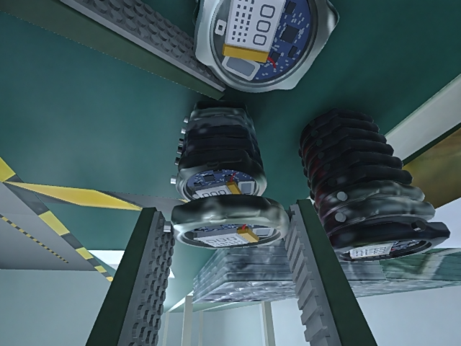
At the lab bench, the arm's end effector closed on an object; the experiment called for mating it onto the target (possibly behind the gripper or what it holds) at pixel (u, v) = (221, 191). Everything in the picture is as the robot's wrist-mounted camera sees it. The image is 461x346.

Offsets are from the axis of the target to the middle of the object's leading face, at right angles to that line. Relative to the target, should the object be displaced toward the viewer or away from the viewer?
Away from the viewer

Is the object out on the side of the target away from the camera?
No

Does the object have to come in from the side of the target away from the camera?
No

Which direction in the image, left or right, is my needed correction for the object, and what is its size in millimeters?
Left, 3.7 mm

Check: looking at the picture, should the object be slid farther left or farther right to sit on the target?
Farther left

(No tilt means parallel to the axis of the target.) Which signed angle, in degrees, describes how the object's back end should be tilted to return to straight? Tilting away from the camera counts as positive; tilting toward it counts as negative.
-4.6°

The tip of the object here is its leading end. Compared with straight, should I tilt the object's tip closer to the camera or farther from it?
Farther from the camera.

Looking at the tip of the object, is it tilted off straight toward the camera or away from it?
Toward
